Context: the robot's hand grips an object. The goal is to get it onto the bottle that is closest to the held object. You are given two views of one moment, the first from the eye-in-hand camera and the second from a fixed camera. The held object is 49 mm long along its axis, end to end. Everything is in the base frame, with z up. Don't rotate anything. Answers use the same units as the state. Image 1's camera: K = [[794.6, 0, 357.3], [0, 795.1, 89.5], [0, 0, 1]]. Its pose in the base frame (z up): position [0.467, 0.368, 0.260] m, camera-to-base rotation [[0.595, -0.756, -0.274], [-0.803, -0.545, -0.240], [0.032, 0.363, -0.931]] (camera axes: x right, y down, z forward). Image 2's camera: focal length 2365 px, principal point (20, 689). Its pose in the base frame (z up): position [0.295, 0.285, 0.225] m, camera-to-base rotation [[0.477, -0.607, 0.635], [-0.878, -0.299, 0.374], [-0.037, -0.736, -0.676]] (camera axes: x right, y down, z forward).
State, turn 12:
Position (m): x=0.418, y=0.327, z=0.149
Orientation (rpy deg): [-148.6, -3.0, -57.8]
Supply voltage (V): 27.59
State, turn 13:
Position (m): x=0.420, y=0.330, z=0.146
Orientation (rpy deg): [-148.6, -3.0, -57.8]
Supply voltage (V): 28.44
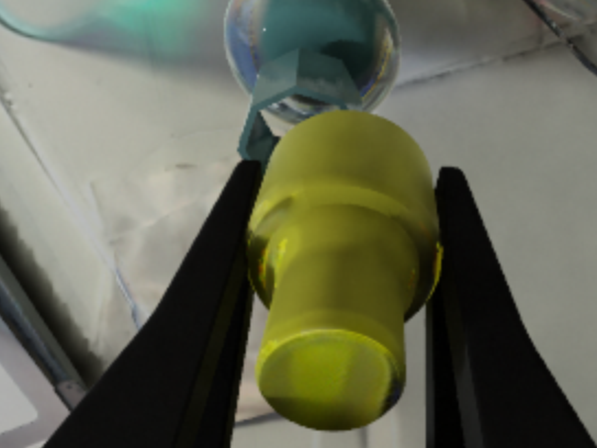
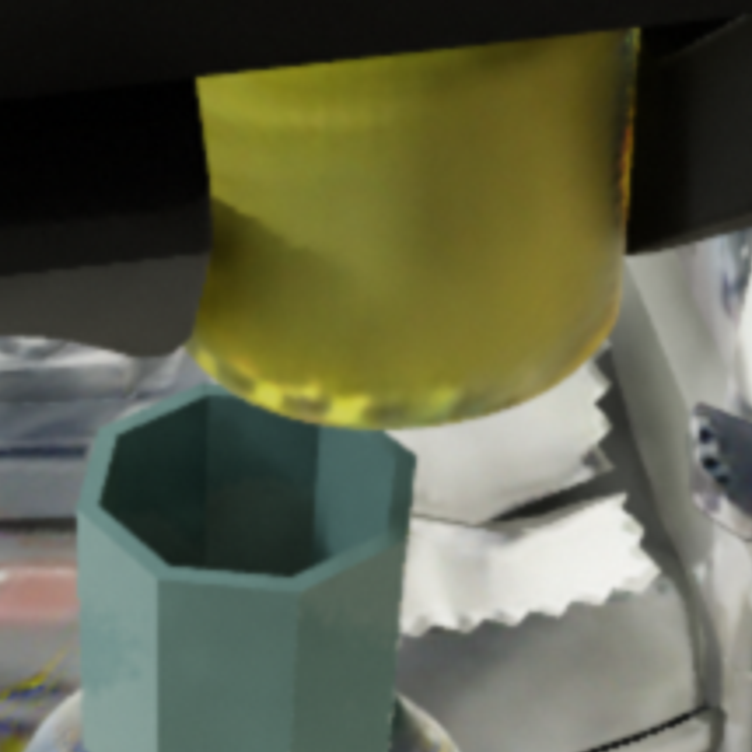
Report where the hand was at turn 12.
x=0.418, y=0.327, z=0.149
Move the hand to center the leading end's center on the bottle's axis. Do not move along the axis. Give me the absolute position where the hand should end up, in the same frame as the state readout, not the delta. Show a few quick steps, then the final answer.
Now at x=0.420, y=0.330, z=0.146
Move by x=-0.004, y=0.008, z=0.000
x: 0.420 - 0.004 = 0.416
y: 0.330 + 0.008 = 0.338
z: 0.146 + 0.000 = 0.146
=> x=0.416, y=0.338, z=0.146
